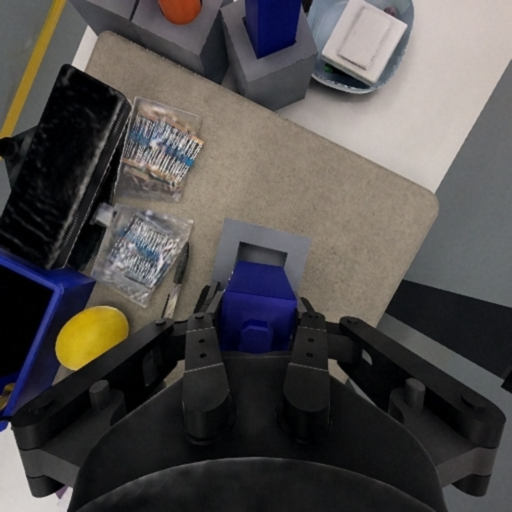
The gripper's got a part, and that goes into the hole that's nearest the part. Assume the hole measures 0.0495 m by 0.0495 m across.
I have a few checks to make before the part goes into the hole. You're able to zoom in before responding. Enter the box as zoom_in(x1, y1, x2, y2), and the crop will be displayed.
zoom_in(160, 180, 340, 360)
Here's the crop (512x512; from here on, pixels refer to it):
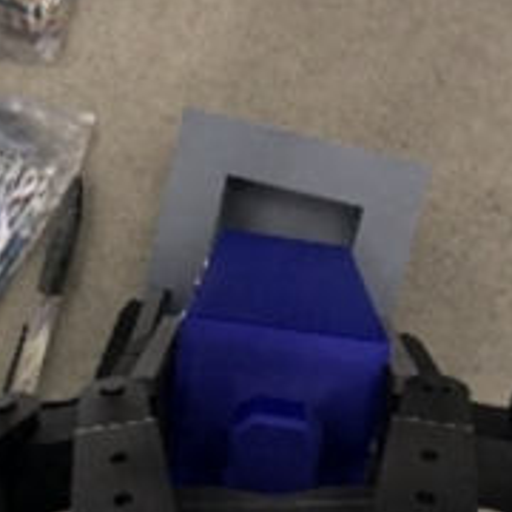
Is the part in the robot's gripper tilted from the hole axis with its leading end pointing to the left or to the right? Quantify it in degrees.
0 deg
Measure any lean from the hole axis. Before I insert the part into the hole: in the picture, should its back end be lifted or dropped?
Lifted
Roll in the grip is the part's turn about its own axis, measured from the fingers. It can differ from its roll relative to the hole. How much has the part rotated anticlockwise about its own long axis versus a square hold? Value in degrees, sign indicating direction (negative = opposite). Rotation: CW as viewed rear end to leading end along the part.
-9
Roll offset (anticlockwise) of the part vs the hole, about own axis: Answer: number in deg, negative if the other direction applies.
5
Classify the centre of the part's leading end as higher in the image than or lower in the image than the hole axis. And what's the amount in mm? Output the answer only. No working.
13 mm lower
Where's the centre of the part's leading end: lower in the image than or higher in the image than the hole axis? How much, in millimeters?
13 mm lower
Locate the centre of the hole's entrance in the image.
(278,258)
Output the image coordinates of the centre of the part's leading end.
(276,298)
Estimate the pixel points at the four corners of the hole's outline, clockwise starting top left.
(226,173), (364,206), (330,342), (194,309)
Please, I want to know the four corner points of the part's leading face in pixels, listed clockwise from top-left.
(220,227), (351,246), (329,366), (205,348)
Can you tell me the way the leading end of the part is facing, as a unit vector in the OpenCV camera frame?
[0.02, -0.21, 0.98]
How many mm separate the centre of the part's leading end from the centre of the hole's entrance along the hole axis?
Can't tell exactly from nearly end-on: about 0 to 11 mm. A look from the side would help.
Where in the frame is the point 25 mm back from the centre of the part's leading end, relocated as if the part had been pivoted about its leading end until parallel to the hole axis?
(275,315)
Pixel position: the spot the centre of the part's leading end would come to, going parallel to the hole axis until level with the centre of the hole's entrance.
(276,295)
